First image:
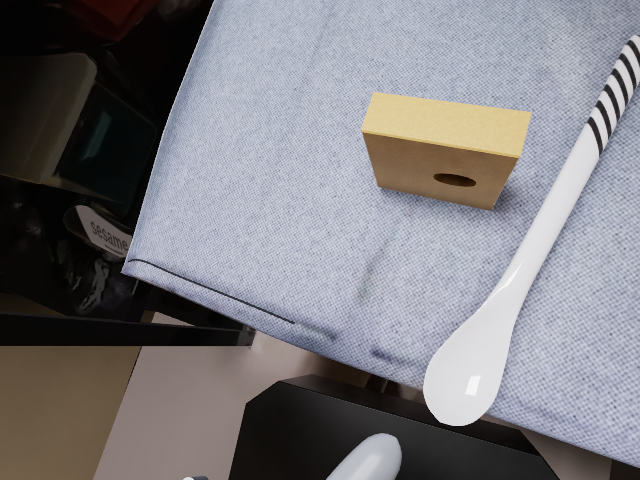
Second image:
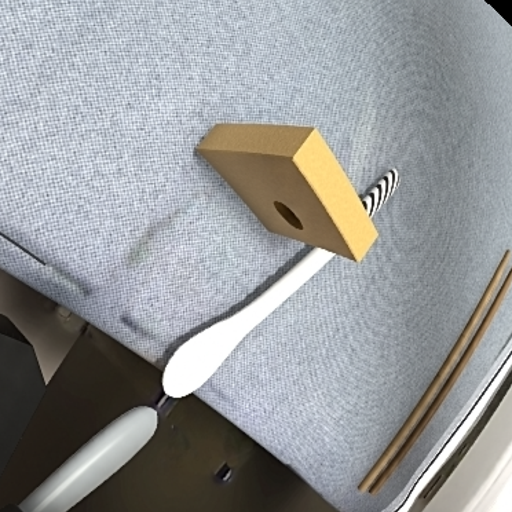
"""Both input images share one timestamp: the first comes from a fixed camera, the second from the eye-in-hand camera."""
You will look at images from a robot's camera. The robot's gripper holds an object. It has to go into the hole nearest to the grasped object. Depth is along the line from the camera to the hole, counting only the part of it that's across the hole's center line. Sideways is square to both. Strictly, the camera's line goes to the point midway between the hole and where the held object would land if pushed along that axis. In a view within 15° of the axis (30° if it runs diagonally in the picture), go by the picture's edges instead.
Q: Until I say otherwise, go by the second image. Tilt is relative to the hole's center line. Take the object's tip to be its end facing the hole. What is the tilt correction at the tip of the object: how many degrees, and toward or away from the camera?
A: 23° toward the camera
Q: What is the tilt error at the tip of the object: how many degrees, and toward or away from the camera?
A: 23° away from the camera
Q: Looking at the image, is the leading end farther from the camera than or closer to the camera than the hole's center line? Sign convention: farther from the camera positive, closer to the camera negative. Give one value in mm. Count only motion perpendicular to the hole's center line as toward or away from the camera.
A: 1.9
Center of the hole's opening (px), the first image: [454, 180]
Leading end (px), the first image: [396, 437]
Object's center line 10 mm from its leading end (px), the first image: [377, 460]
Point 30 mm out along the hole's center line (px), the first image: [434, 249]
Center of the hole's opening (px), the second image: [288, 215]
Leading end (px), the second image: [155, 411]
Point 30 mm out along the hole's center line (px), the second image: [249, 268]
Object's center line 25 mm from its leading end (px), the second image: [109, 450]
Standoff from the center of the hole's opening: 100.1 mm
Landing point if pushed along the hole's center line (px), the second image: [296, 224]
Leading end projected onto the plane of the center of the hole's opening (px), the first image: [466, 180]
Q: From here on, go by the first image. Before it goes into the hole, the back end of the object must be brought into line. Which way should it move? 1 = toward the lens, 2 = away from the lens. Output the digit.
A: 2
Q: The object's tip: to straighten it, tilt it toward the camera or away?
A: Toward, by 10°.
